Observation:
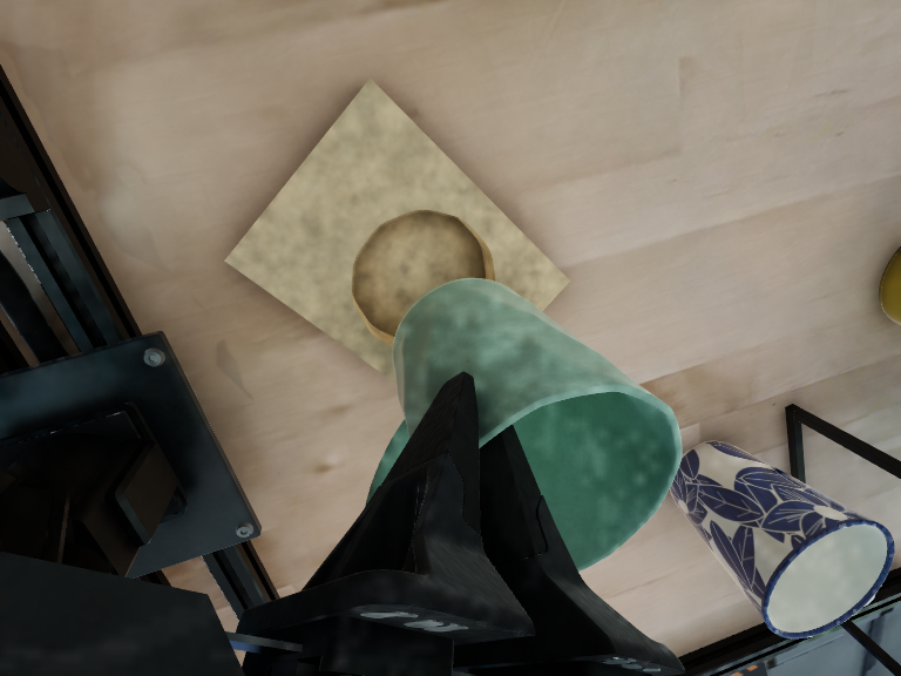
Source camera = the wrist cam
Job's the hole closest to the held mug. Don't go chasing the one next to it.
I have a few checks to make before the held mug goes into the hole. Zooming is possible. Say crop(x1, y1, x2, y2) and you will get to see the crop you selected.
crop(220, 90, 760, 630)
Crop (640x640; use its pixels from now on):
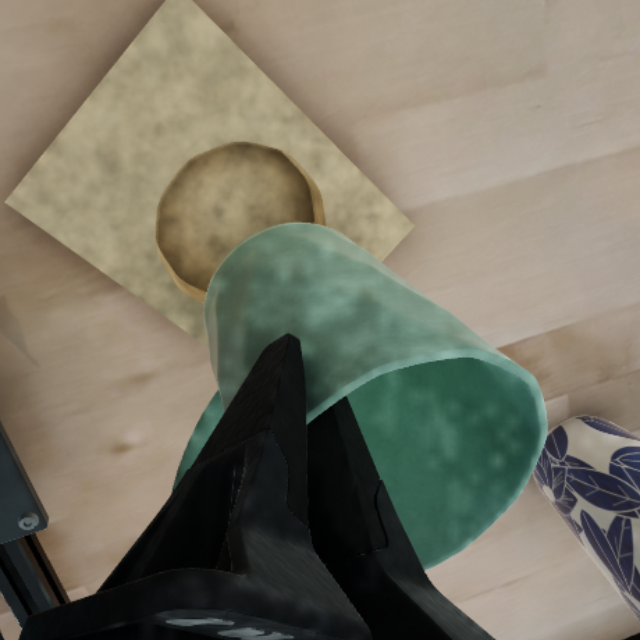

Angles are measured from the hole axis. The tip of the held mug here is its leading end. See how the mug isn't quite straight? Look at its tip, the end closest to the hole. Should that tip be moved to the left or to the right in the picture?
Right

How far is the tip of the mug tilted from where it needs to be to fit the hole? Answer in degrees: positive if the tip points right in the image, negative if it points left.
-4°

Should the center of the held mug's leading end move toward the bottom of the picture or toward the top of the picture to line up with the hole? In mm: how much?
Up, 25 mm

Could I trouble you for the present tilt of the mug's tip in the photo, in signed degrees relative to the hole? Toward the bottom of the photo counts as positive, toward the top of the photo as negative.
-9°

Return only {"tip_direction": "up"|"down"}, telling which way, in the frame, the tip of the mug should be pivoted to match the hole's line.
{"tip_direction": "down"}

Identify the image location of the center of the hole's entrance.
(243, 231)

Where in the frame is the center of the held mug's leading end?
(286, 299)

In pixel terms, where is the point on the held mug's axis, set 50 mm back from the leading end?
(332, 372)

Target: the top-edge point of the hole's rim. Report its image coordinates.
(241, 141)

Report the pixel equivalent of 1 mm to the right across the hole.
2.4

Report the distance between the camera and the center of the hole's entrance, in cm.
23.7 cm

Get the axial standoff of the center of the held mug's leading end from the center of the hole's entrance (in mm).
20 mm

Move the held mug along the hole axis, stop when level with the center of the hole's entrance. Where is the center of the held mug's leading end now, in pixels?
(276, 284)

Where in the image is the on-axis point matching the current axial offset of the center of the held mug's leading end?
(251, 243)

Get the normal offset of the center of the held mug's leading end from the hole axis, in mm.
28 mm
